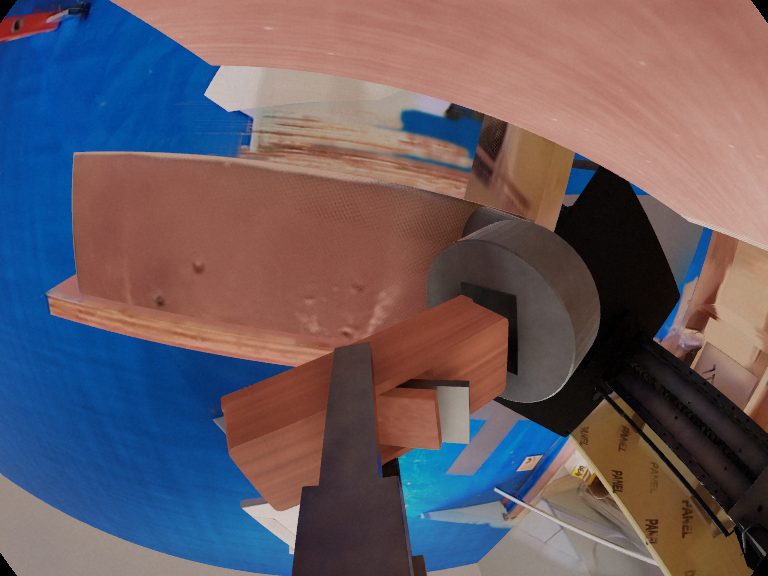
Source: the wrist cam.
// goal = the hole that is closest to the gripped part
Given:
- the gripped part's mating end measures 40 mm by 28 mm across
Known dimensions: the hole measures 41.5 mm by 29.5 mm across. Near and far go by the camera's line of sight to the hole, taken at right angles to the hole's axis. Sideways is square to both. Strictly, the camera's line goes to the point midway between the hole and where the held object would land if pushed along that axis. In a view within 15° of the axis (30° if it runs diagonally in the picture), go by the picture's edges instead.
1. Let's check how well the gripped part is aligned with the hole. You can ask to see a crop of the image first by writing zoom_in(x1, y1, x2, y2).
zoom_in(180, 126, 630, 576)
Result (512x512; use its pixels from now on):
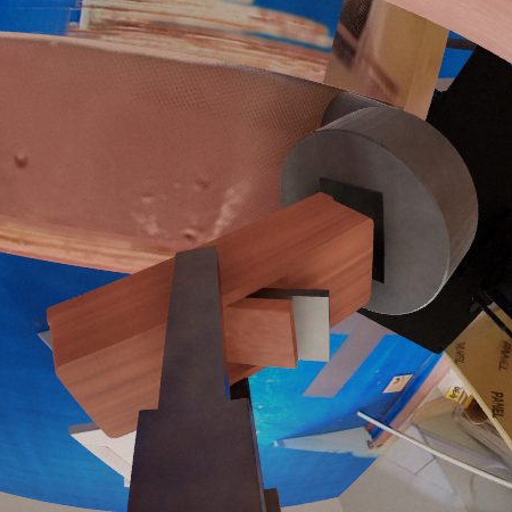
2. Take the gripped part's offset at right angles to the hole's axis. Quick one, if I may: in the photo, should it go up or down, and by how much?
Up, 3.2 mm
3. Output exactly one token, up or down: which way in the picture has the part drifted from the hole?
down
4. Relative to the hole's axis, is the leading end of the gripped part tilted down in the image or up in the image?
down
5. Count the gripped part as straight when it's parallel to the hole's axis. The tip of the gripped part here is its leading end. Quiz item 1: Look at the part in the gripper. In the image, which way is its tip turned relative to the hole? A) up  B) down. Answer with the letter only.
B
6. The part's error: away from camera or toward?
Away from the camera.
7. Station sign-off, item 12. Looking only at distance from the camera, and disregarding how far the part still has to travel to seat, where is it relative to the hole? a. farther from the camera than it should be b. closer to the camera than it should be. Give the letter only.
a
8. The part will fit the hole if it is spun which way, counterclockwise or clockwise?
counterclockwise
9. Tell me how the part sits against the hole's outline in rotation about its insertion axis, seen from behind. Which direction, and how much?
Clockwise, 2 degrees
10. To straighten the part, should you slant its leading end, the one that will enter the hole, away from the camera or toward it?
away
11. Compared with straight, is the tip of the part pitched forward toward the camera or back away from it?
The tip is pitched forward toward the camera.
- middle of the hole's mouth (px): x=352, y=231
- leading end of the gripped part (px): x=346, y=246
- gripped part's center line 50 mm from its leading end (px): x=235, y=307
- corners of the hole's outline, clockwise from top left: x=318, y=176, x=382, y=192, x=384, y=284, x=329, y=260
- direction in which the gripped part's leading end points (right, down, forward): [0.87, -0.34, 0.36]
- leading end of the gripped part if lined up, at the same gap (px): x=345, y=237
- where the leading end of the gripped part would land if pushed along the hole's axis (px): x=354, y=240
